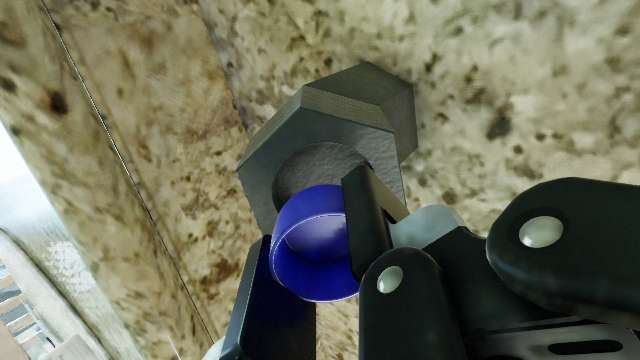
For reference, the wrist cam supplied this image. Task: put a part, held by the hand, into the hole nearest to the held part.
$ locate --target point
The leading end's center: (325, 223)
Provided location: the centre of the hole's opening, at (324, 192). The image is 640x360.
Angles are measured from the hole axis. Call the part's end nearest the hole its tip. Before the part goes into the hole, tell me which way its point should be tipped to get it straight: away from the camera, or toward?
Away

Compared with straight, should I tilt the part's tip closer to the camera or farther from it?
Farther from the camera.
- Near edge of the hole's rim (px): (322, 141)
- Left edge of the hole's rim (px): (270, 195)
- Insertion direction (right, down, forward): [-0.01, -0.46, 0.89]
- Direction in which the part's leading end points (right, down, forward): [-0.07, -0.51, 0.85]
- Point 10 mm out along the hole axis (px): (325, 209)
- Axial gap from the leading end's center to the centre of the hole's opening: 18 mm
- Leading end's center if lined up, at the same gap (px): (326, 223)
